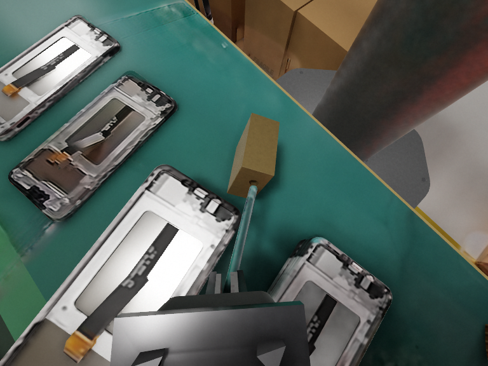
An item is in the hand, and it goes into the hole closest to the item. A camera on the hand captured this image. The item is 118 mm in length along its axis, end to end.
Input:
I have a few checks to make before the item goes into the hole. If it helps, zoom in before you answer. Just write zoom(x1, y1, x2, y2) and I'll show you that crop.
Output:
zoom(210, 150, 310, 250)
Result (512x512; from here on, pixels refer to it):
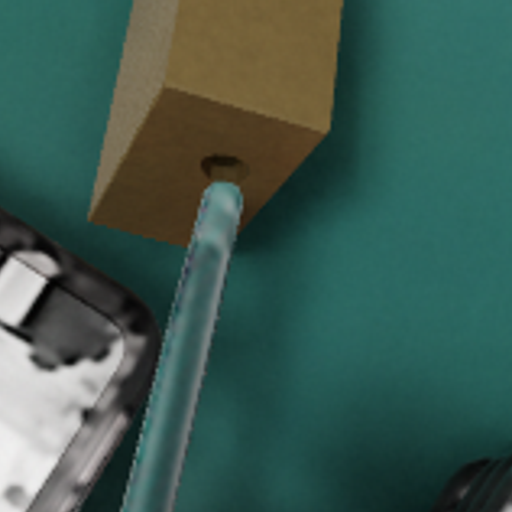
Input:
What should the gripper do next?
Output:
Tilt the item's back end 4.9 degrees right and 5.5 degrees closer to the camera, pivoting on its leading end. Move the item 9.7 mm farther from the camera. Then guide it straight in.
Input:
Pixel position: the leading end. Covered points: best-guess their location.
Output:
[226, 189]
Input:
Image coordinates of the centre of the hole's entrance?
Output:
[226, 169]
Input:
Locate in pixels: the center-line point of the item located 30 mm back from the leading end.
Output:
[175, 402]
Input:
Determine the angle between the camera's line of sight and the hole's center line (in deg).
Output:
61.5 degrees
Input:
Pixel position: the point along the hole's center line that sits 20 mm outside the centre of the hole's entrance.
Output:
[207, 293]
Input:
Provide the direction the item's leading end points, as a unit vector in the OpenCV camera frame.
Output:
[0.24, -0.89, 0.38]
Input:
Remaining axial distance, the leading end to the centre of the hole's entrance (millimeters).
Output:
8.3 mm
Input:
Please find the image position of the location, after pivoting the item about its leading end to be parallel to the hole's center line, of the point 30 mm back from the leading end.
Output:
[195, 401]
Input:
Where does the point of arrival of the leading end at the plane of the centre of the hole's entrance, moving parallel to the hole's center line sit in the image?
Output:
[234, 137]
